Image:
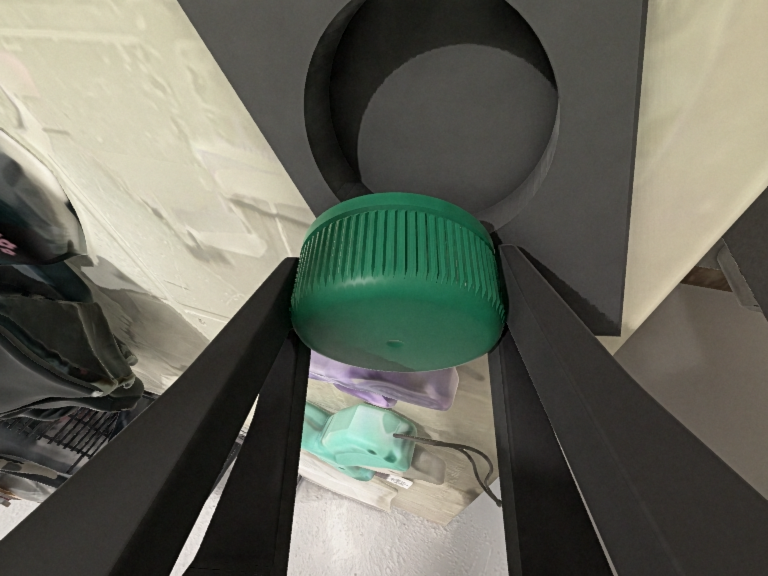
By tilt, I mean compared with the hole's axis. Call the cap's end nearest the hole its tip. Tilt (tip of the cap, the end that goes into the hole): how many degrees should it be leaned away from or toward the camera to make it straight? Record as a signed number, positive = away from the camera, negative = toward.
3°
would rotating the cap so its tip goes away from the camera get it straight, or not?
yes
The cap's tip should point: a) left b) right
b
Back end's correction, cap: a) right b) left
b
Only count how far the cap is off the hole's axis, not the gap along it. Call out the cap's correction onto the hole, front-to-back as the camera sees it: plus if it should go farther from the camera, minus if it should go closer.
-23.2 mm
